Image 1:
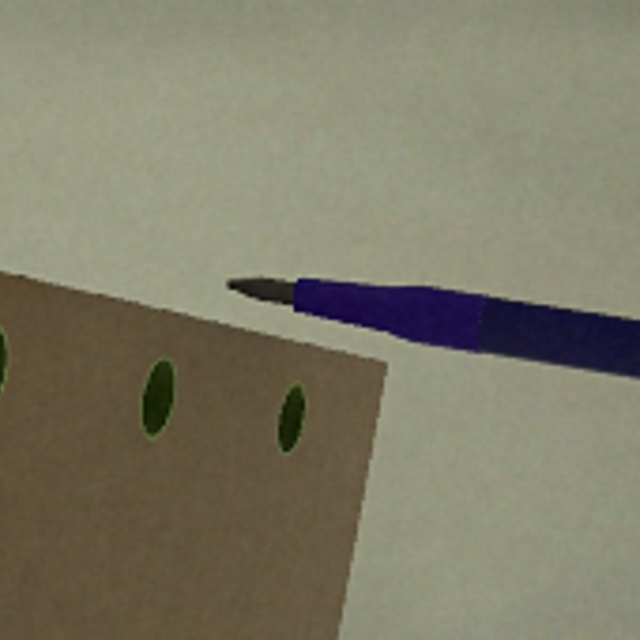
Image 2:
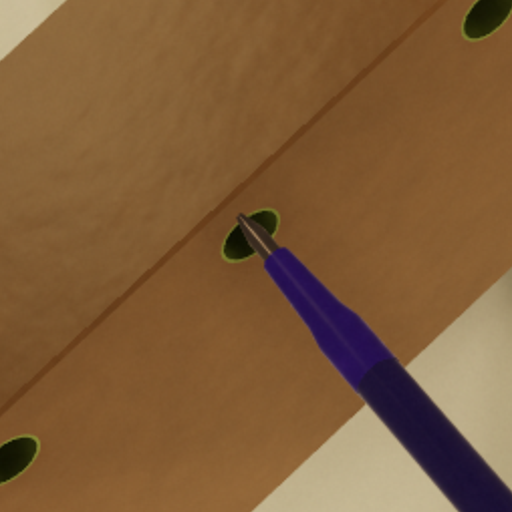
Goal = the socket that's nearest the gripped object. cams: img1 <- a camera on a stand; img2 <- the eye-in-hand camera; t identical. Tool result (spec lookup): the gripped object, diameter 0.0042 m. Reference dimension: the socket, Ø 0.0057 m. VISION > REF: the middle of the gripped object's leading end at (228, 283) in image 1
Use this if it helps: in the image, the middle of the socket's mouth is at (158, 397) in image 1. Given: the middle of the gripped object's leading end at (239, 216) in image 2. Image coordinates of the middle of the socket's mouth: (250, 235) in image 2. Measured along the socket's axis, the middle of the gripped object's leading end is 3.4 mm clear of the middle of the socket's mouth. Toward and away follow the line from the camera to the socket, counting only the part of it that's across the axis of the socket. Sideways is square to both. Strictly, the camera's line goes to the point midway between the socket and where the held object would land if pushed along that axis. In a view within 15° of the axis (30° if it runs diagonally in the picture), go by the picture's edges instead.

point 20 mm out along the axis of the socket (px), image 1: (418, 450)
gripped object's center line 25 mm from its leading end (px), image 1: (563, 337)
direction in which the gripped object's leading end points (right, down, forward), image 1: [-0.87, -0.13, 0.47]
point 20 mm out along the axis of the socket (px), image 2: (386, 396)
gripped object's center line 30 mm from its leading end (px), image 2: (461, 474)
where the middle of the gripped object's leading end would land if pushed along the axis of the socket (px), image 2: (217, 190)
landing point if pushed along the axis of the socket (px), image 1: (186, 276)
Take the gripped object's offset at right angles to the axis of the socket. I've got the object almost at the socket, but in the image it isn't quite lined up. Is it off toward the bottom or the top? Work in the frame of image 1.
top
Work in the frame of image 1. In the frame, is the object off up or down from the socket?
up
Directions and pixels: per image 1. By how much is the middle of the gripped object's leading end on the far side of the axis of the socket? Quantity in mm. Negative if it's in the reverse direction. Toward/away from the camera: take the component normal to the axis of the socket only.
+1.1
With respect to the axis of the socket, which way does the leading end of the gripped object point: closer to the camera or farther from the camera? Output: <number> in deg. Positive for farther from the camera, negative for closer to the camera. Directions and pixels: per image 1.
0
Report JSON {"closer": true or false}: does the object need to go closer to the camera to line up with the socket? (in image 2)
{"closer": false}
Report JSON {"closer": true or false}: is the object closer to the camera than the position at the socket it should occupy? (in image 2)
{"closer": true}
